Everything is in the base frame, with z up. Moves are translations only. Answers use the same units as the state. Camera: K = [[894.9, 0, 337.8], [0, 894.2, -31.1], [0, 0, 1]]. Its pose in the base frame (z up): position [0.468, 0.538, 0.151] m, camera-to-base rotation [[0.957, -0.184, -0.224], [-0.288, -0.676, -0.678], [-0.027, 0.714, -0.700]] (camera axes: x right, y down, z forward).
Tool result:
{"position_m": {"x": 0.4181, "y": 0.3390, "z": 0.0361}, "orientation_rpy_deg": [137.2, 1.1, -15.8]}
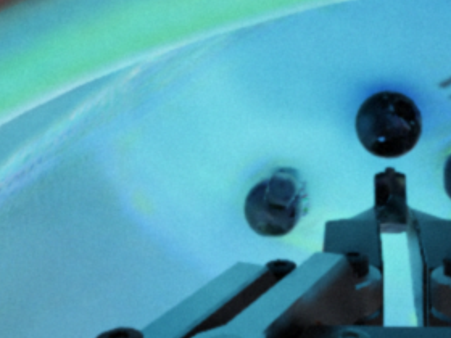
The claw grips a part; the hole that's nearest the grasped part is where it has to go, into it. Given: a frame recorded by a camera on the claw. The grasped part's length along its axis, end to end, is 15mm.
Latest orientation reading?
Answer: [137.2, 1.1, -15.8]
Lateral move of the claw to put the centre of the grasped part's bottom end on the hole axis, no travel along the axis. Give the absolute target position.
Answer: {"x": 0.4176, "y": 0.3375, "z": 0.0361}
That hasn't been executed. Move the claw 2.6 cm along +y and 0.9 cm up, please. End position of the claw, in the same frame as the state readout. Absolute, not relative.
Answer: {"x": 0.4181, "y": 0.3650, "z": 0.0451}
